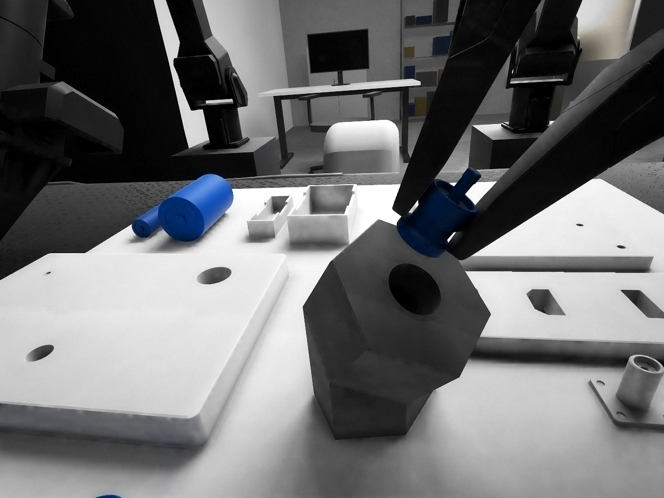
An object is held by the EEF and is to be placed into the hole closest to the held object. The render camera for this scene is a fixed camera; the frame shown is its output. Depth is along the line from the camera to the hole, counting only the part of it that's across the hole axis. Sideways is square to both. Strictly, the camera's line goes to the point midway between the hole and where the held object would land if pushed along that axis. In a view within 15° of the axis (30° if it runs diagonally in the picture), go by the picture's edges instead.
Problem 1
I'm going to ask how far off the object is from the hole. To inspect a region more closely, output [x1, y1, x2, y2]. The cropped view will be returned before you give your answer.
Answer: [300, 110, 560, 370]
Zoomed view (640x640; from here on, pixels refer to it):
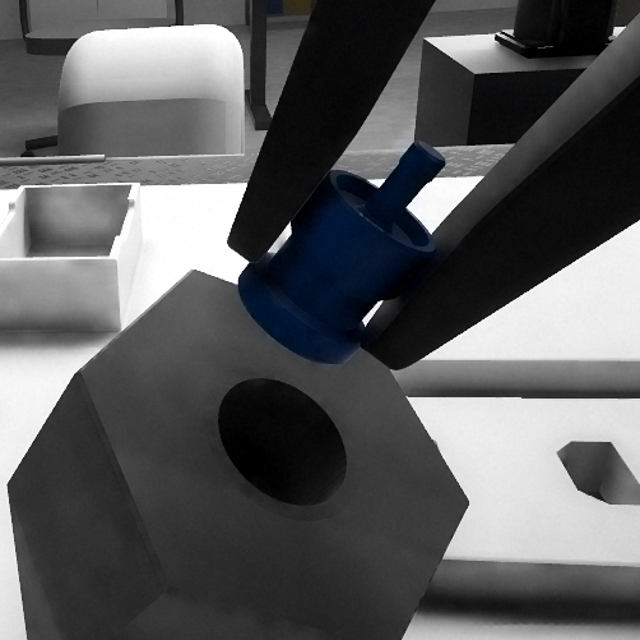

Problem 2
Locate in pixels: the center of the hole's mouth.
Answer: x=283, y=439

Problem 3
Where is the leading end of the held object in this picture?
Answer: x=291, y=318

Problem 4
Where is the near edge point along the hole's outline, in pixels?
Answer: x=247, y=480

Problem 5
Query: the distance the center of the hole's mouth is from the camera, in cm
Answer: 10.0 cm

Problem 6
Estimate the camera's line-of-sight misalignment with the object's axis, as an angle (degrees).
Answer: 67

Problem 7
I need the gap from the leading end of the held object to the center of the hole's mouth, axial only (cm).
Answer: 0.7

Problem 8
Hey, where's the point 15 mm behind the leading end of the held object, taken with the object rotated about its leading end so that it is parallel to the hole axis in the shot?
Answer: x=371, y=226

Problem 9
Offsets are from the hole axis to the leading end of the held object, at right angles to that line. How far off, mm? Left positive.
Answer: 8 mm

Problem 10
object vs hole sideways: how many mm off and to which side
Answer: 8 mm, left

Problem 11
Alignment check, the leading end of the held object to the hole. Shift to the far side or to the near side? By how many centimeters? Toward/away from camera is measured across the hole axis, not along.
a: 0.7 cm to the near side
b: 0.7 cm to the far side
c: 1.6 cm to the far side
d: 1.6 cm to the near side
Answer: a

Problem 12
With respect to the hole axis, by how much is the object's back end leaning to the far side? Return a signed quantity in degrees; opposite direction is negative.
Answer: +17

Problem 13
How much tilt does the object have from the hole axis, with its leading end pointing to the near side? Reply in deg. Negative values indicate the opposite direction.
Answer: +17
